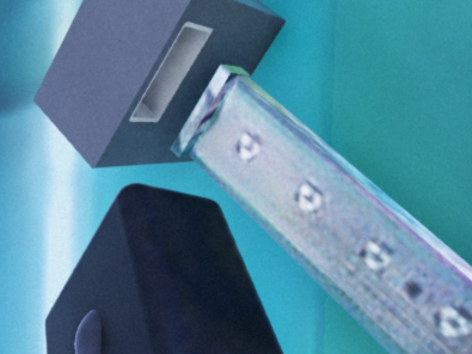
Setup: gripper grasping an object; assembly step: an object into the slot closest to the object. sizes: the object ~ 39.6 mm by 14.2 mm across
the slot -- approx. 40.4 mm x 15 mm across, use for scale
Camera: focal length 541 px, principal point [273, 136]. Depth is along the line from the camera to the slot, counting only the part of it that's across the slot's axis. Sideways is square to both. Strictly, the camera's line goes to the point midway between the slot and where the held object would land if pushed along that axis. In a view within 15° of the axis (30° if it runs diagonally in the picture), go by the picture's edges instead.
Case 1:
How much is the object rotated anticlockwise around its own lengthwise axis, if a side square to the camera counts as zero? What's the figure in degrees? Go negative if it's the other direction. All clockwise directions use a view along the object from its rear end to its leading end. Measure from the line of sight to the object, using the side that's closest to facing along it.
23

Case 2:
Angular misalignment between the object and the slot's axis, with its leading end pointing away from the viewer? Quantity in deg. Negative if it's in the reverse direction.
-1

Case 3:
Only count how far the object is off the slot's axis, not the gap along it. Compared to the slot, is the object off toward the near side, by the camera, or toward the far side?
Toward the far side, 11.6 mm.

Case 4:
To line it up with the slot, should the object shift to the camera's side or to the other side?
the camera's side

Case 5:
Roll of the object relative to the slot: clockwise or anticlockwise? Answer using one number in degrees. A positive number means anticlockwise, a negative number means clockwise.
1

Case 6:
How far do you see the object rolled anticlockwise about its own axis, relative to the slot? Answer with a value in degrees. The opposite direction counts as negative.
1

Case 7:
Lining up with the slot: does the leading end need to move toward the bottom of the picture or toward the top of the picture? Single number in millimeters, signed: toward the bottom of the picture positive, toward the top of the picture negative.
-0.4

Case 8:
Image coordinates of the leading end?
[204, 108]

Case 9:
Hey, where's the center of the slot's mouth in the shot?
[170, 75]

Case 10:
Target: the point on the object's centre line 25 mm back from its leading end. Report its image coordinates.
[248, 148]

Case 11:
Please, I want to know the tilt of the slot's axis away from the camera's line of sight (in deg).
55 degrees

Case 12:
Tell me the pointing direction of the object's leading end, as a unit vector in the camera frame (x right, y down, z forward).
[-0.70, -0.62, 0.37]

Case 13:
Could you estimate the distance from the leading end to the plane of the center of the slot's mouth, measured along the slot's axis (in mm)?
13.6 mm

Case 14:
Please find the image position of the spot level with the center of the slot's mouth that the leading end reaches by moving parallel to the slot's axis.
[182, 87]
